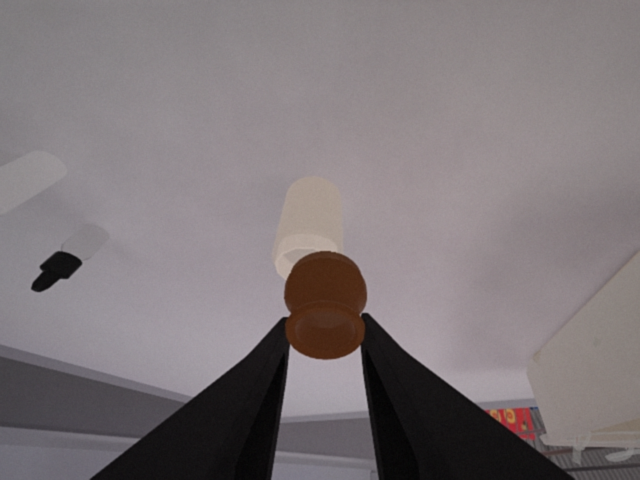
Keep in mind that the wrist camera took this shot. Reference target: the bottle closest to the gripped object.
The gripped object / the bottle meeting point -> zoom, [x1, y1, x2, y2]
[230, 200, 410, 380]
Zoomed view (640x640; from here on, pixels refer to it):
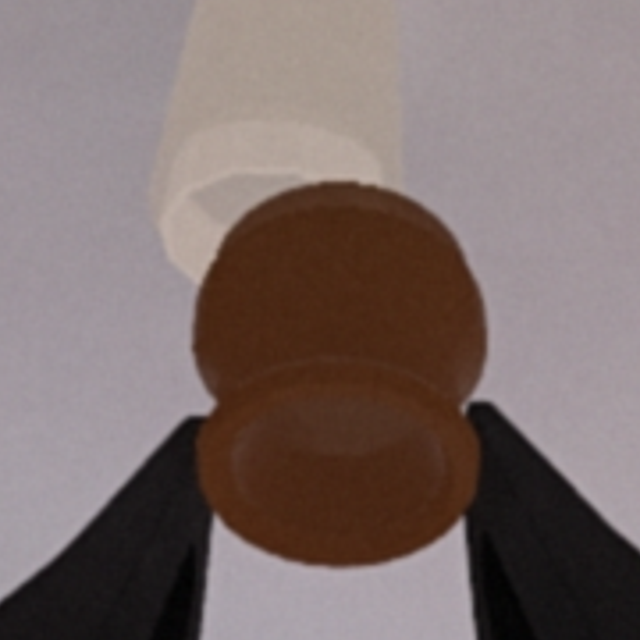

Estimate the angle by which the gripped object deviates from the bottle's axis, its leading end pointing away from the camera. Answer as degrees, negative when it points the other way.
+15

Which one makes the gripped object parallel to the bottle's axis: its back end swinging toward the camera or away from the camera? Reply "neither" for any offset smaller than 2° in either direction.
Away

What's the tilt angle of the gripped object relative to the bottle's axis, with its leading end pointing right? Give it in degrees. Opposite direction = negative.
0

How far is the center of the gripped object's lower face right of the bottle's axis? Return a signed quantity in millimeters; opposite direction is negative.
+10.6
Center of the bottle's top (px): (272, 242)
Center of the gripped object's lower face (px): (339, 291)
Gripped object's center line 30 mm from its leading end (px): (337, 454)
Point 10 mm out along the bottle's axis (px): (267, 296)
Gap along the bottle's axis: 7.5 mm
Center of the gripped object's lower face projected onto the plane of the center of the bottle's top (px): (340, 251)
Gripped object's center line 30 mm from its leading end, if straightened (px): (334, 491)
